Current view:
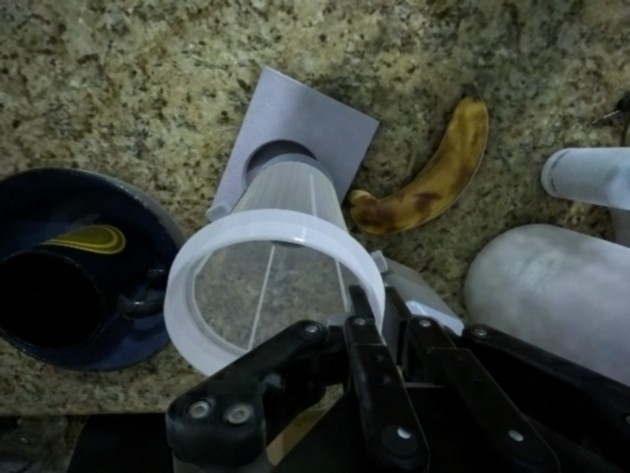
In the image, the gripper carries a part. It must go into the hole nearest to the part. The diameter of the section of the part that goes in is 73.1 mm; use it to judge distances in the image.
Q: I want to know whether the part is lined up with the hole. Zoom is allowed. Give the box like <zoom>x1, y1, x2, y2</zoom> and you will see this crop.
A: <zoom>130, 70, 420, 360</zoom>
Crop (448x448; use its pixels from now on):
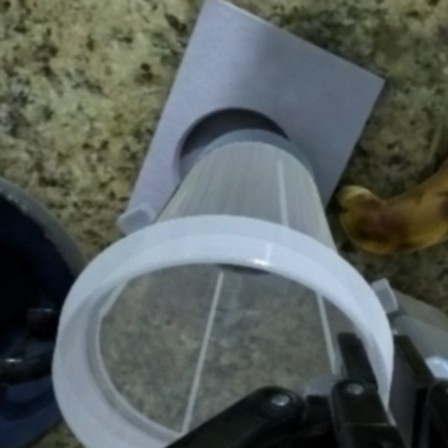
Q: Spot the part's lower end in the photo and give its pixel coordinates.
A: [253, 190]
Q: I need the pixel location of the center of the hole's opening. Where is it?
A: [236, 173]
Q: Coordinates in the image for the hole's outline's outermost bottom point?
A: [237, 236]
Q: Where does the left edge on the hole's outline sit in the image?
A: [172, 173]
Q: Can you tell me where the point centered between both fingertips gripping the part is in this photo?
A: [370, 362]
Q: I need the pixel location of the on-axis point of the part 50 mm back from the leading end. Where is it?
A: [247, 230]
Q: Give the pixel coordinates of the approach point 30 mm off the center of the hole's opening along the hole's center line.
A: [233, 178]
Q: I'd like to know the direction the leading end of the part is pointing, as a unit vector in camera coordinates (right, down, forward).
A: [0.00, -0.50, 0.87]
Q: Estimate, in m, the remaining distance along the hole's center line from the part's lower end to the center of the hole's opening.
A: Hard to tell from nearly end-on: about 0.000 to 0.022 m. A side view would help.
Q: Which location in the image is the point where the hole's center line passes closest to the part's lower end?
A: [234, 176]
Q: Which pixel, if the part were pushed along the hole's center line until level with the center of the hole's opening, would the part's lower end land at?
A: [253, 186]
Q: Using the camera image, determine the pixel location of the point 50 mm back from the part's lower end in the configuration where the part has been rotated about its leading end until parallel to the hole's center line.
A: [250, 202]
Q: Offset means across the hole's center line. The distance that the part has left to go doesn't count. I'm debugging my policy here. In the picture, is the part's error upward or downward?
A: Downward
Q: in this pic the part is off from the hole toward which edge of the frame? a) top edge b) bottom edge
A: b
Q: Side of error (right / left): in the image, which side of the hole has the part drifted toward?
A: Right
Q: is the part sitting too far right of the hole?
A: yes
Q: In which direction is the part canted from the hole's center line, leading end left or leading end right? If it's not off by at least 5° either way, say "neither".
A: neither
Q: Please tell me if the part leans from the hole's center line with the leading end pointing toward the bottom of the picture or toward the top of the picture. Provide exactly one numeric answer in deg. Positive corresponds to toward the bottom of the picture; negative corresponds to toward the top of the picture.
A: -15.7
